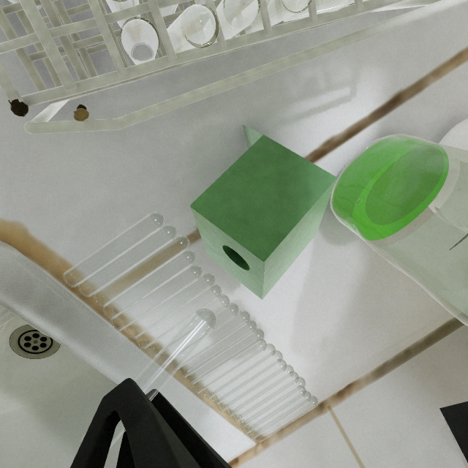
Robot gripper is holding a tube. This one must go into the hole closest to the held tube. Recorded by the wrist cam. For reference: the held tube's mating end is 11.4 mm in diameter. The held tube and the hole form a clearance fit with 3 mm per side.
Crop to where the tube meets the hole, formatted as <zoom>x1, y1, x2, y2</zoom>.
<zoom>90, 200, 310, 420</zoom>
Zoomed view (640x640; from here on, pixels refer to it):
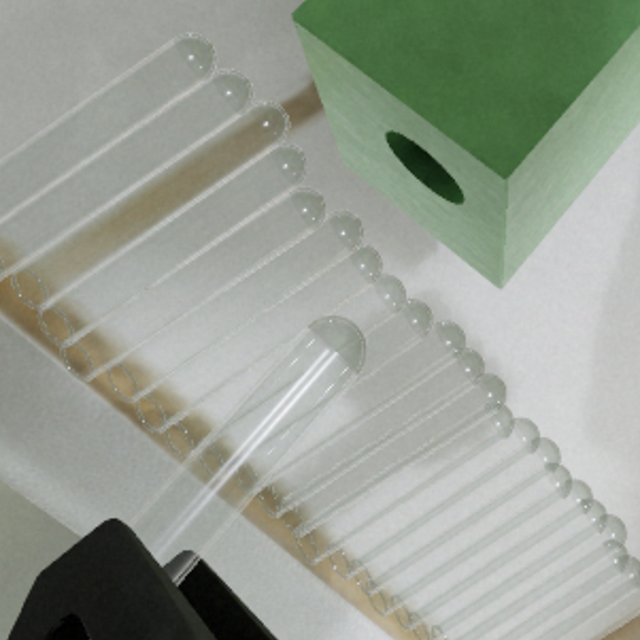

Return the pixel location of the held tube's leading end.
(356, 323)

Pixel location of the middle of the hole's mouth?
(424, 168)

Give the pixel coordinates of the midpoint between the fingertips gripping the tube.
(119, 566)

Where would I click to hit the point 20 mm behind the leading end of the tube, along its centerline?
(269, 422)

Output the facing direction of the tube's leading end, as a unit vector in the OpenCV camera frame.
[0.66, -0.69, 0.31]

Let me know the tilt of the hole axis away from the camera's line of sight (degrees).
75

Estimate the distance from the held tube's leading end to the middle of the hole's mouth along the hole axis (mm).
25

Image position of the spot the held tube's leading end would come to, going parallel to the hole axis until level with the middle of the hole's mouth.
(456, 208)

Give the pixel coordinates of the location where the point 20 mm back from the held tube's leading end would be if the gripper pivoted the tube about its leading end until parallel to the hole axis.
(269, 423)

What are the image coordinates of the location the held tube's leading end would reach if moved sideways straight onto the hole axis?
(319, 284)

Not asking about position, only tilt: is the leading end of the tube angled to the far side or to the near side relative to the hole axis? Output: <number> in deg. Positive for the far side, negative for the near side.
0

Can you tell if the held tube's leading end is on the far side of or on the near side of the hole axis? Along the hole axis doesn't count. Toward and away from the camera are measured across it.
far side

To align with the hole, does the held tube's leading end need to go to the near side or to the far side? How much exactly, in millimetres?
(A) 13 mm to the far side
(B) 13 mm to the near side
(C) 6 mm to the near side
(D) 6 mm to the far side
C
